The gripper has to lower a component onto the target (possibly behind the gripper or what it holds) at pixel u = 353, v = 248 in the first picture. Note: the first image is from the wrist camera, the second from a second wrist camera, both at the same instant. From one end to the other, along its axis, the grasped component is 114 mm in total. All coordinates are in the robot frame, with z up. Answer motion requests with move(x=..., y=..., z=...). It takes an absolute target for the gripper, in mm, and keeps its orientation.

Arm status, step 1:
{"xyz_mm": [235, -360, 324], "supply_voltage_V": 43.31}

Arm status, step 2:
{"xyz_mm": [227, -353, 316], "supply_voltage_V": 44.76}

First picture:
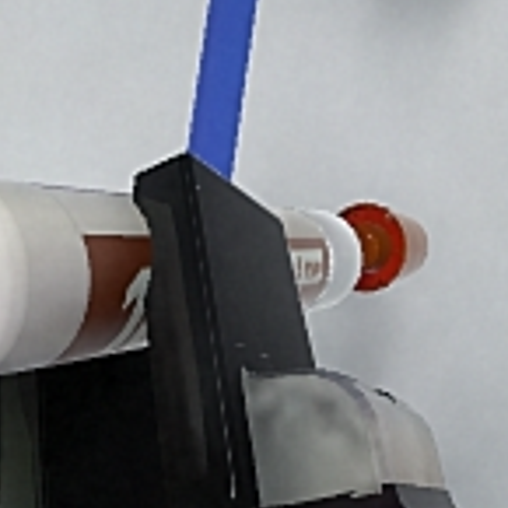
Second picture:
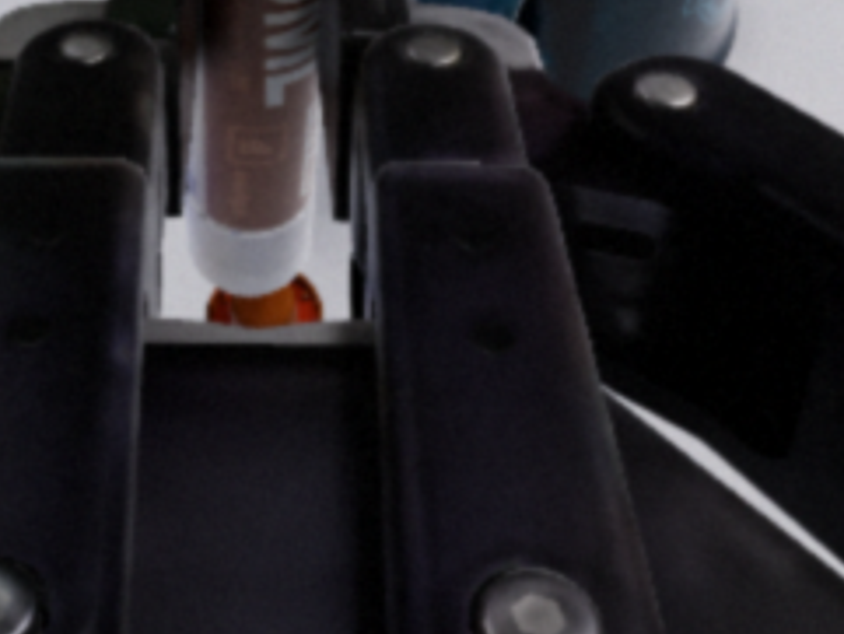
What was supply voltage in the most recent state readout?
44.76 V

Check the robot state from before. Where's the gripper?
[227, -353, 316]
